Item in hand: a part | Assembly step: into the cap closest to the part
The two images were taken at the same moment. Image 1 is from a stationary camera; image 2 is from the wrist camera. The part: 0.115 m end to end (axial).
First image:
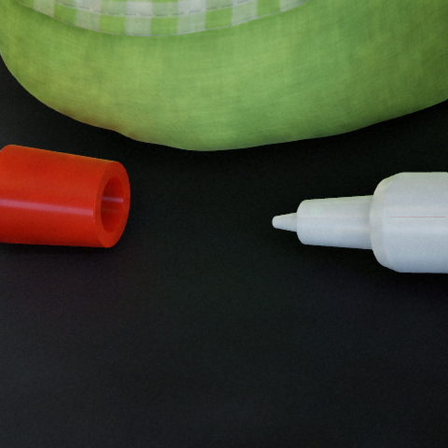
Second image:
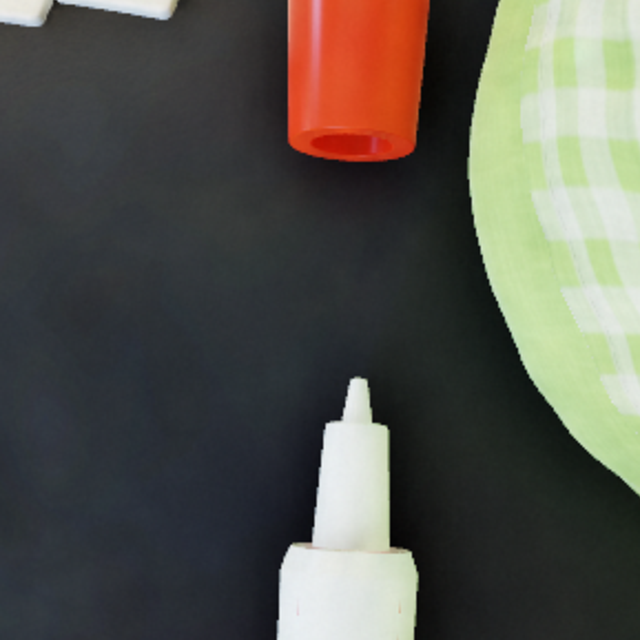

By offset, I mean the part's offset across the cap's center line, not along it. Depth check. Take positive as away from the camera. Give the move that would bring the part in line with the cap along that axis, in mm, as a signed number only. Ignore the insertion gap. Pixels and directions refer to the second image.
-2.3
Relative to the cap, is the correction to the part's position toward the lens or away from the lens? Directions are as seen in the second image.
Toward the lens
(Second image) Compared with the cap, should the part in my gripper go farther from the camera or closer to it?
It should go closer to the camera.
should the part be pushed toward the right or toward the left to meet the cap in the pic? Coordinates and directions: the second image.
toward the left
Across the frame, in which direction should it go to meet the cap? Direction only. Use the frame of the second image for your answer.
left
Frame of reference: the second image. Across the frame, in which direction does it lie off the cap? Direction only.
right
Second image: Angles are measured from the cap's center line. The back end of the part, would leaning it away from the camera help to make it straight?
Yes
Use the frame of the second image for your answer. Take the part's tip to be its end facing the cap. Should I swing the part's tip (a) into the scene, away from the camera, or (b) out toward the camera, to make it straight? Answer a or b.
b
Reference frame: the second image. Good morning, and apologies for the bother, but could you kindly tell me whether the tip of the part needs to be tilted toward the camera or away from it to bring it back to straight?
Toward
